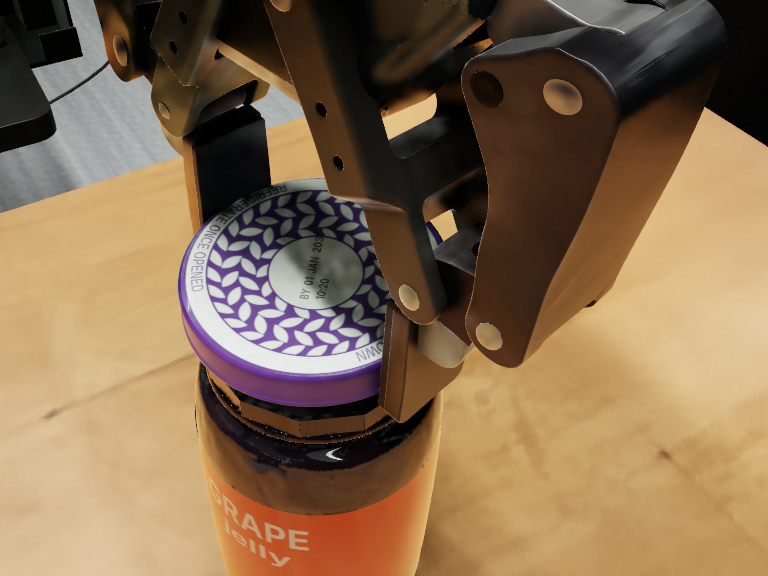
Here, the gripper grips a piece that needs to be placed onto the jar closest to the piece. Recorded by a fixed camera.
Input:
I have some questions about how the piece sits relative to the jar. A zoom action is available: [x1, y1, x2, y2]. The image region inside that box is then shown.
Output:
[70, 120, 500, 550]
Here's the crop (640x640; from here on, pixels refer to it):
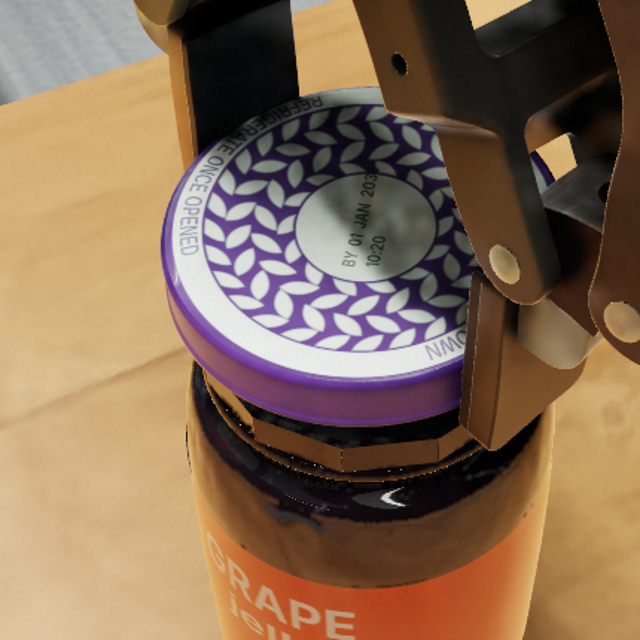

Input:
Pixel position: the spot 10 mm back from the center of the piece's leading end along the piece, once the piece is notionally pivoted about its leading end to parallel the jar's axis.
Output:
(368, 216)

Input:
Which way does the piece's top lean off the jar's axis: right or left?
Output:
left

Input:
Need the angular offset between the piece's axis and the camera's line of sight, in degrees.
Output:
41

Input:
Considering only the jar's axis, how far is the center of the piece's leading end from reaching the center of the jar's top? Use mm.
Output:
13.2 mm

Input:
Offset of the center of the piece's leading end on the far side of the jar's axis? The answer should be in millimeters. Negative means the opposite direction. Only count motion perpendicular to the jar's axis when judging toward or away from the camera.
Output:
-1.0

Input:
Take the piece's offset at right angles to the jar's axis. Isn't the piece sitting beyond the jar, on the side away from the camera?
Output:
No

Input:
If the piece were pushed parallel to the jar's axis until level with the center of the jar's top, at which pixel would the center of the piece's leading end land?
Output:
(369, 310)

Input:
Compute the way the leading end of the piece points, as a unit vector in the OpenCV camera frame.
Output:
[-0.01, 0.66, 0.75]

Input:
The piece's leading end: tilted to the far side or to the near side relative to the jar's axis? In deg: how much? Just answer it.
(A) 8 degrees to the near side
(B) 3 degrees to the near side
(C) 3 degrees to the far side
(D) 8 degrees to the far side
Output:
C

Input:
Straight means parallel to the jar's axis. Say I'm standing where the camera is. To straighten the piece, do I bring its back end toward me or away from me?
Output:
Away

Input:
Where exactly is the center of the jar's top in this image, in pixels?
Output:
(371, 306)

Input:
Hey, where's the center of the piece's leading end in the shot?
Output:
(368, 259)
